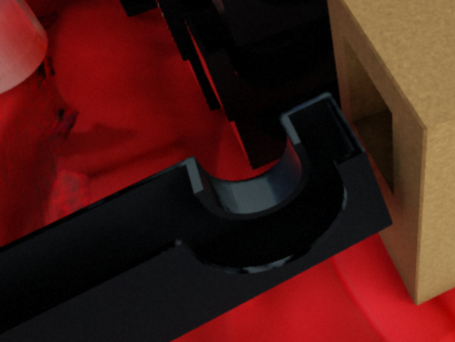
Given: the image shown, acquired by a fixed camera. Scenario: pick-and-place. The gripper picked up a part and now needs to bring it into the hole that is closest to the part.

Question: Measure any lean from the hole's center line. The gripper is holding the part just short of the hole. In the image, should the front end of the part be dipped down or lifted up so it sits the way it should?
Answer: down
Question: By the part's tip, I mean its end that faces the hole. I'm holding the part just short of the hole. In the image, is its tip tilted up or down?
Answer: Up
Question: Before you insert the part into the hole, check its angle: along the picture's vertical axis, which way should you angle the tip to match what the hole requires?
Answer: Down
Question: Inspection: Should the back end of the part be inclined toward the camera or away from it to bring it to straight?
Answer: The back end should be inclined 6° toward the camera.
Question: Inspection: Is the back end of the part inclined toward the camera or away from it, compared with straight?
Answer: The back end is inclined 6° away from the camera.
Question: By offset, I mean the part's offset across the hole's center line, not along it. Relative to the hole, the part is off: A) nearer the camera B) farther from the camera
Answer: A
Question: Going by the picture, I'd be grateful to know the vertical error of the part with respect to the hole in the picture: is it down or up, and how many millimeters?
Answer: Down, 9 mm
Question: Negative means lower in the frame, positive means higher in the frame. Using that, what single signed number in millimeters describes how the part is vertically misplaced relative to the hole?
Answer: -9 mm
